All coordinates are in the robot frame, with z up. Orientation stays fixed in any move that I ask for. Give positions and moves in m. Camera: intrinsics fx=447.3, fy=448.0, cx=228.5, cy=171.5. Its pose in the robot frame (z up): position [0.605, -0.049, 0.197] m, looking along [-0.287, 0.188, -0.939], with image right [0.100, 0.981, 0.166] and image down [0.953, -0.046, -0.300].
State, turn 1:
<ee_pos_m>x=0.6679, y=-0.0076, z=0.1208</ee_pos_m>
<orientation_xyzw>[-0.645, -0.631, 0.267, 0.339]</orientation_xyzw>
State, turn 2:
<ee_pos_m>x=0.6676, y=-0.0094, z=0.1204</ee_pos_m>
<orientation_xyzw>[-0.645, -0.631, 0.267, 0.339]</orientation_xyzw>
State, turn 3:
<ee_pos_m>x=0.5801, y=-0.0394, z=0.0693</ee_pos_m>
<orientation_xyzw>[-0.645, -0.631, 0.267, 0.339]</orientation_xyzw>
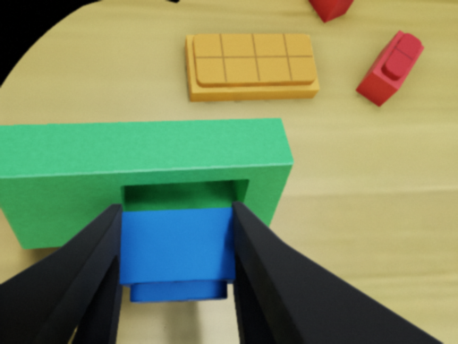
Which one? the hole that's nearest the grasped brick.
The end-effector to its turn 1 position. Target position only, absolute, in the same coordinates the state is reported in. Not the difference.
x=0.6679, y=-0.0076, z=0.1208
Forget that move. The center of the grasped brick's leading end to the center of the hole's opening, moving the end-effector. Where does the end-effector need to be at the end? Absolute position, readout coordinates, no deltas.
x=0.5758, y=-0.0373, z=0.0680
